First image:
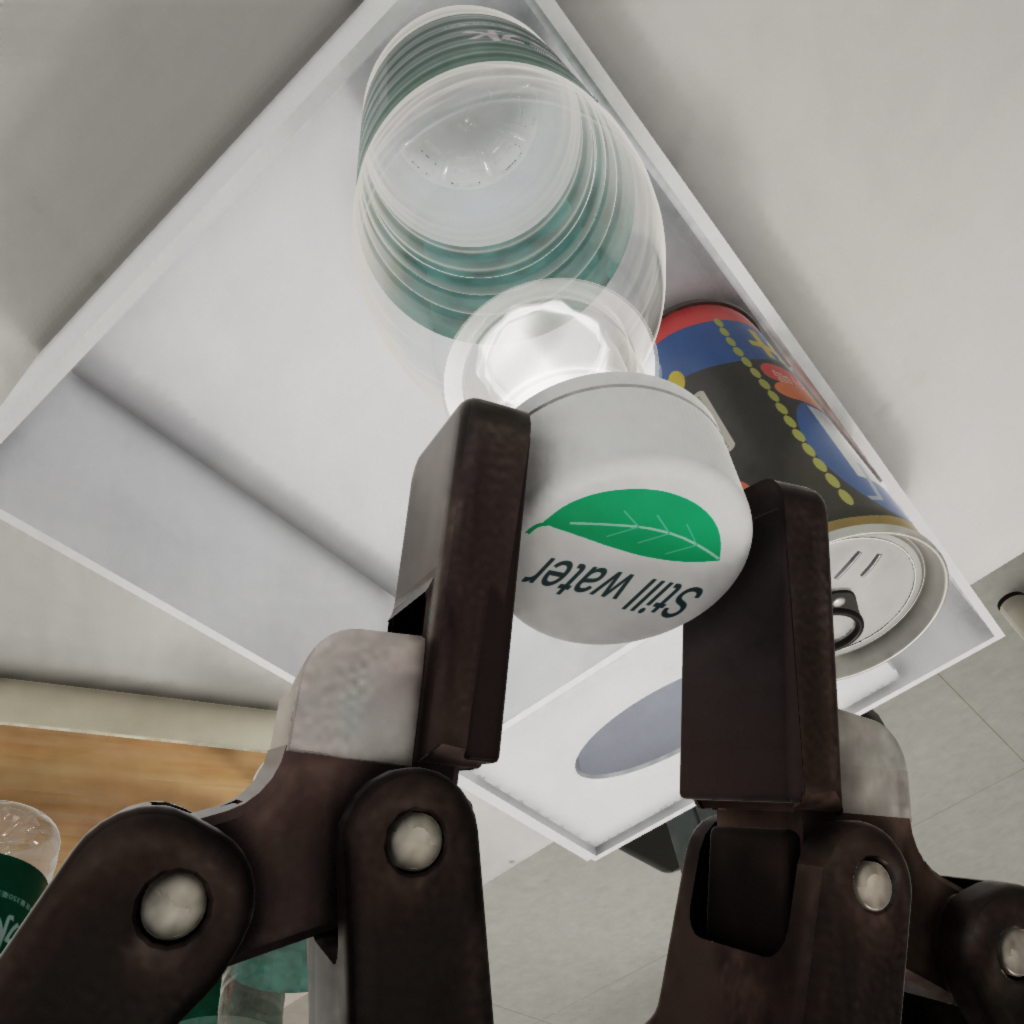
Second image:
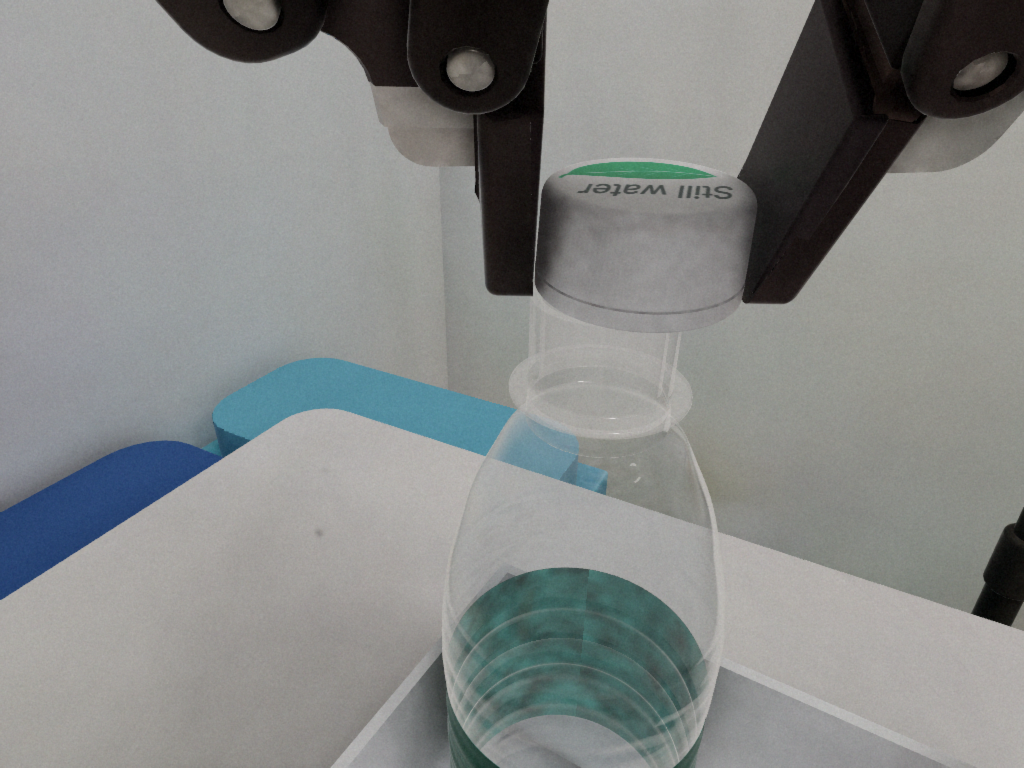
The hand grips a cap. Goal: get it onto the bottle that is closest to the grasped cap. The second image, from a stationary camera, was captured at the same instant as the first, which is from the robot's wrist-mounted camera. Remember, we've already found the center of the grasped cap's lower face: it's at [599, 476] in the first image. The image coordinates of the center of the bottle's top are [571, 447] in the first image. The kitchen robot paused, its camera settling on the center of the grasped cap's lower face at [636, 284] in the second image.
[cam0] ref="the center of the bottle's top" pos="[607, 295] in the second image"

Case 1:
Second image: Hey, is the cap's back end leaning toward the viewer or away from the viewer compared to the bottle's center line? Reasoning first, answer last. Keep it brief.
If it were straight, the cap would be seen about 70° from end-on
It's seen about 66° from end-on
Its back end leans 70 - 66 = 4° toward the viewer, so its leading end points away from the viewer
Answer: Toward
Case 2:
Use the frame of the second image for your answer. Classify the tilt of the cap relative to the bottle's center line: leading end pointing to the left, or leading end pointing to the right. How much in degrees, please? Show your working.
Leading end at [636, 284]
10 mm back along its center line: [643, 224]
If it were straight, that would be at [642, 223]
The difference has a component of 0.9 px to the right
At about 6.65 px/mm, that's 0.9 / 6.65 = 0.1 mm
Its back end leans asin(0.1 / 10) = 1° that way, so its leading end points to the left
Answer: Left, 1°
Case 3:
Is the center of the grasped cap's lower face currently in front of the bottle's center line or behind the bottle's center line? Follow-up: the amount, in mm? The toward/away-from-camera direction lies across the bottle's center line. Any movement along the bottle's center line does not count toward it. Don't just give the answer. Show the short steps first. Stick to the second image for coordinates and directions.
The second image: leading end at [636, 284], bottle at [607, 295]
The first image: leading end at [599, 476], bottle at [571, 447]
Let g be the gap along the axis, d the offset away from the second image's camera, and s the offset to the right in the second image
s ≈ 4.5 mm
In the second image it looks 2.0 mm out along the axis: 0.93 g + 0.36 d - 0.01 s = 2.0
In the first image it looks 4.7 mm out along the axis: 0.58 g - 0.56 d + 0.59 s = 4.7
Solving: g = 2.6 mm, d = -1.0 mm
Answer: In front, 1.0 mm
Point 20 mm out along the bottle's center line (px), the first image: [603, 545]
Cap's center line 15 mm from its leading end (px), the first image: [622, 556]
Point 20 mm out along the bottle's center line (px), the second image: [617, 170]
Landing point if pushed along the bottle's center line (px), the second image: [634, 299]
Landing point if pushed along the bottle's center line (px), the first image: [595, 465]
